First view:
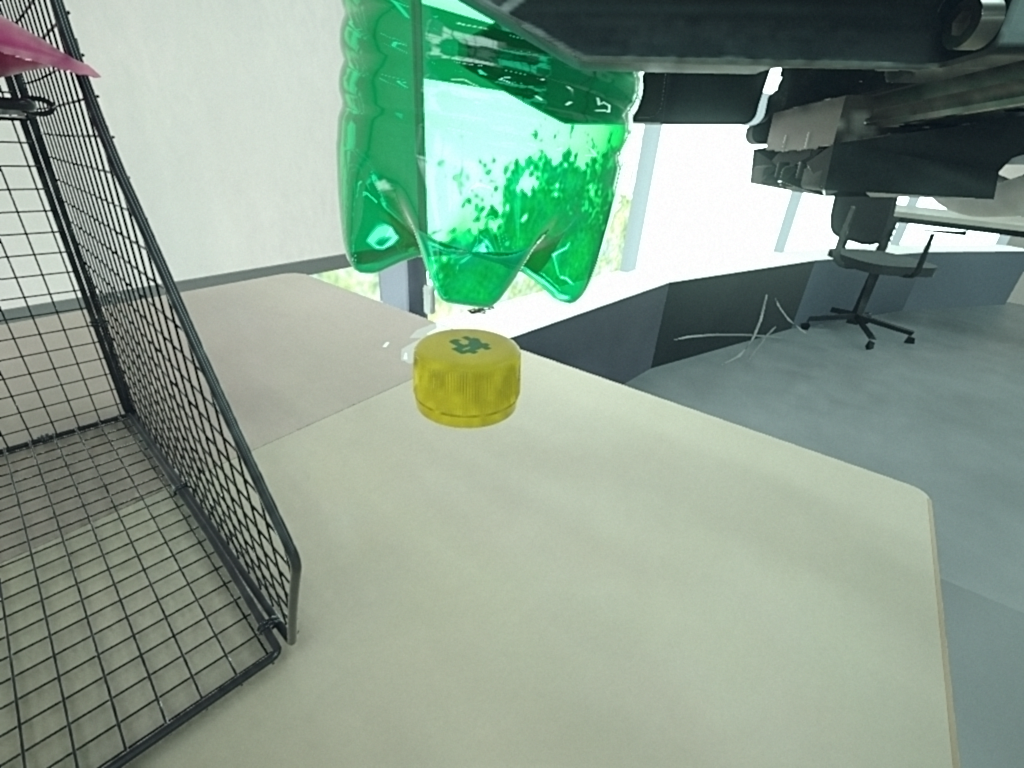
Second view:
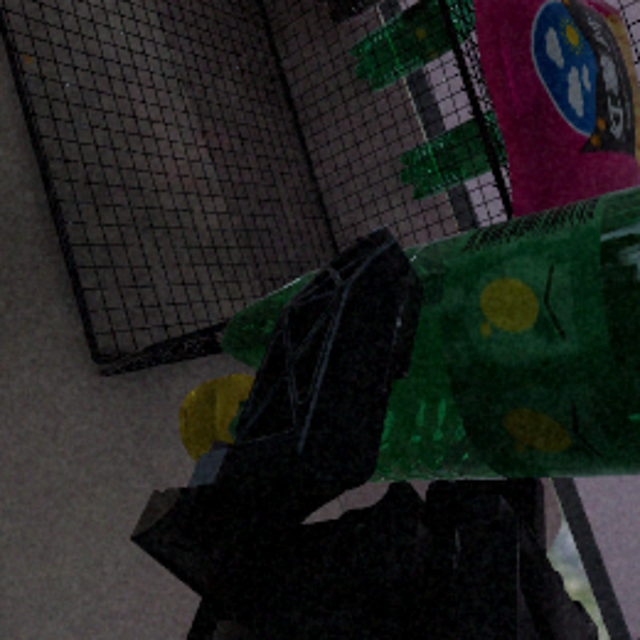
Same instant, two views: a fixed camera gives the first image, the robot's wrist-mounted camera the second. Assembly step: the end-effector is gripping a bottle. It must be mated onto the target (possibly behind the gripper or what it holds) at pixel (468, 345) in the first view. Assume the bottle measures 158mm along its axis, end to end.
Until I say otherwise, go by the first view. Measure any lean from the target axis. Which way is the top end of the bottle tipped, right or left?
It's tipped right.

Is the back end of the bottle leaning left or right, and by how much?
Right, 6°

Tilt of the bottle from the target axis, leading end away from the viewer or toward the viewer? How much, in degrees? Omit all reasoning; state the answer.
3° toward

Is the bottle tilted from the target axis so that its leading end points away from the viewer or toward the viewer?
toward
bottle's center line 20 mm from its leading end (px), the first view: (480, 186)

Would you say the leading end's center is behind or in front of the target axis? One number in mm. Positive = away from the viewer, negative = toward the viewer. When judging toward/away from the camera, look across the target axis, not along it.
-10
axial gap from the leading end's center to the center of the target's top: 21 mm
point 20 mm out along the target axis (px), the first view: (469, 271)
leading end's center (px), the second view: (279, 384)
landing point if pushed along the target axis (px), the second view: (229, 399)
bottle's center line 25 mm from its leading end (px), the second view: (348, 373)
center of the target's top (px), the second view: (250, 416)
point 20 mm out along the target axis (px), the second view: (297, 402)
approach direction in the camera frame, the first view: [-0.06, 0.88, 0.46]
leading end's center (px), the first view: (468, 278)
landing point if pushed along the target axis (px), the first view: (467, 360)

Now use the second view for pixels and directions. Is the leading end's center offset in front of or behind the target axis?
in front
